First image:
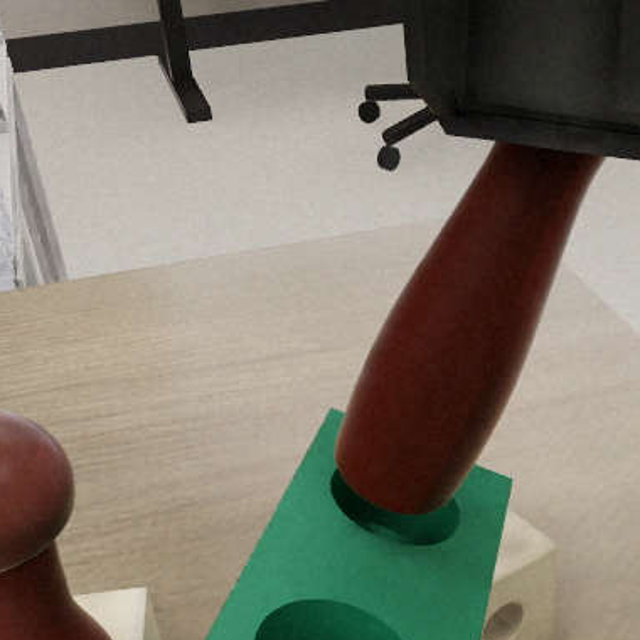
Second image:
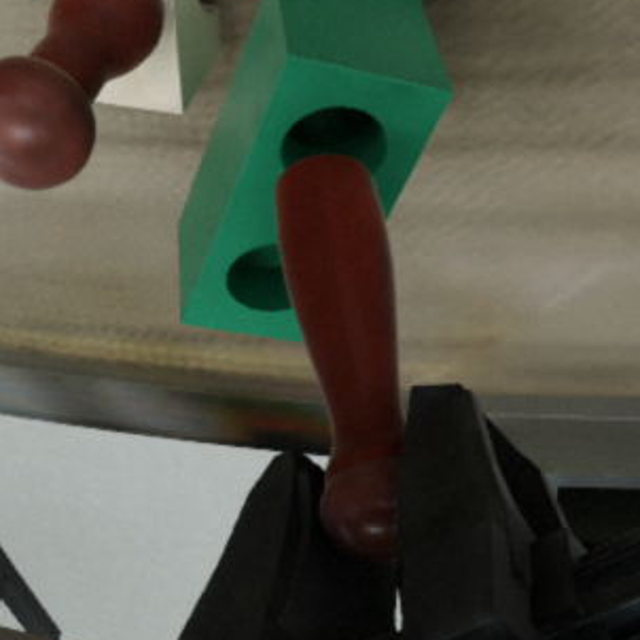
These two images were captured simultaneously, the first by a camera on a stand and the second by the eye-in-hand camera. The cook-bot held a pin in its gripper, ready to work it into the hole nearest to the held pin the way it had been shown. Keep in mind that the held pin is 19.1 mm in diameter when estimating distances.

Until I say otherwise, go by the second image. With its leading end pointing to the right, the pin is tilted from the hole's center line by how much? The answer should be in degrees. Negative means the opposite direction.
0
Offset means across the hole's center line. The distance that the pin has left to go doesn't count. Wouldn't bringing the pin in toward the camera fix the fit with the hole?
Yes
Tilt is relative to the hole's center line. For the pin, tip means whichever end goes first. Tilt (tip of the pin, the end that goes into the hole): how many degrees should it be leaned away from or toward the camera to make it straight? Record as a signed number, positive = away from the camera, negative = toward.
7°
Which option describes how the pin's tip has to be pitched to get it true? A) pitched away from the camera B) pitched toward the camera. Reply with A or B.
A
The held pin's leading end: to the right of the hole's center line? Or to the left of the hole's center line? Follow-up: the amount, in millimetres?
3 mm left
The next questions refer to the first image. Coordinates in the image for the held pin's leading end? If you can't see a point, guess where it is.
(393, 470)
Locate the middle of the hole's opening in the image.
(396, 499)
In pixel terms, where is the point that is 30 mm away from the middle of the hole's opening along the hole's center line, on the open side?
(467, 321)
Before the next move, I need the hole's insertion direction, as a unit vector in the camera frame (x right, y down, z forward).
[-0.30, 0.74, 0.60]
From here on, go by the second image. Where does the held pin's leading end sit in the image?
(322, 185)
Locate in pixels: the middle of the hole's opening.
(334, 149)
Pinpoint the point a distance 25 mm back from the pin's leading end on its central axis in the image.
(344, 296)
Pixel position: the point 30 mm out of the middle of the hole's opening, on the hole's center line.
(357, 266)
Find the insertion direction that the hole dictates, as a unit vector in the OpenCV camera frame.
[-0.13, -0.57, 0.81]
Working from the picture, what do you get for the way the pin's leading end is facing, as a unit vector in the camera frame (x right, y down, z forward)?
[-0.15, -0.66, 0.74]
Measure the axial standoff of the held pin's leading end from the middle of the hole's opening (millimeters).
7
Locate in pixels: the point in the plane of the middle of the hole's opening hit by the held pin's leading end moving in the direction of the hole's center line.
(318, 161)
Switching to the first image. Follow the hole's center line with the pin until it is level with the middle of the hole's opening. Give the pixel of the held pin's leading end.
(379, 506)
